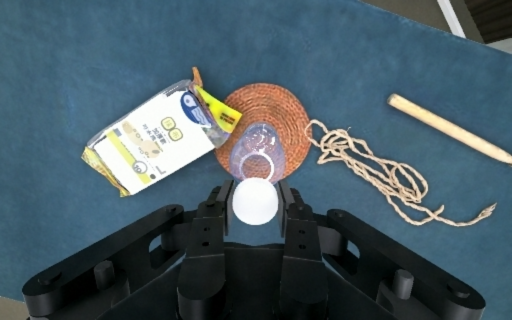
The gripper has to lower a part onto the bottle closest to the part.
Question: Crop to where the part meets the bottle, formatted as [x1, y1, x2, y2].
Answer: [210, 130, 310, 230]
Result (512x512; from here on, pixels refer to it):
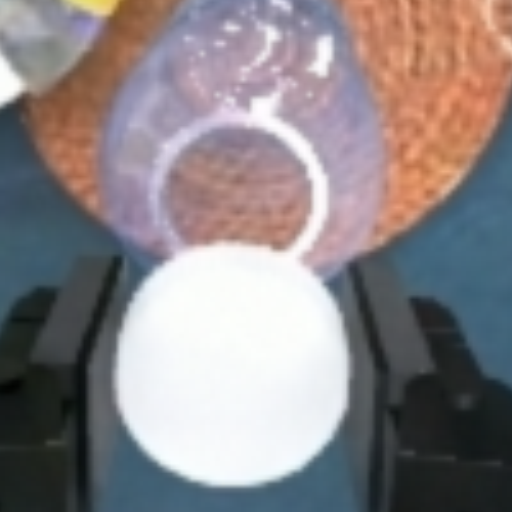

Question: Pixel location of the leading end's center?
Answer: (233, 348)

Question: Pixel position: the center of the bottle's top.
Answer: (238, 197)

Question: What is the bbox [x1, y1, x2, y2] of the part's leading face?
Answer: [120, 241, 346, 450]

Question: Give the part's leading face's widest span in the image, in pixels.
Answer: 227

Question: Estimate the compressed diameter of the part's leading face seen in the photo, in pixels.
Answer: 208

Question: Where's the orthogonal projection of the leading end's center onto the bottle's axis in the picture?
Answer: (227, 282)

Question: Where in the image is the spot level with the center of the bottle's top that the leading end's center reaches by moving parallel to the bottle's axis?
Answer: (242, 253)

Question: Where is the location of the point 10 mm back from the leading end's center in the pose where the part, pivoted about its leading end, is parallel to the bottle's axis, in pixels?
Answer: (230, 381)

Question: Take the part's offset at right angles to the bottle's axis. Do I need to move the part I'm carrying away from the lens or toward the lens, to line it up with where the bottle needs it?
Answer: I need to move it toward the lens.

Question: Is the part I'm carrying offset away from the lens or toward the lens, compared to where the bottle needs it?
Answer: It's offset away from the lens.
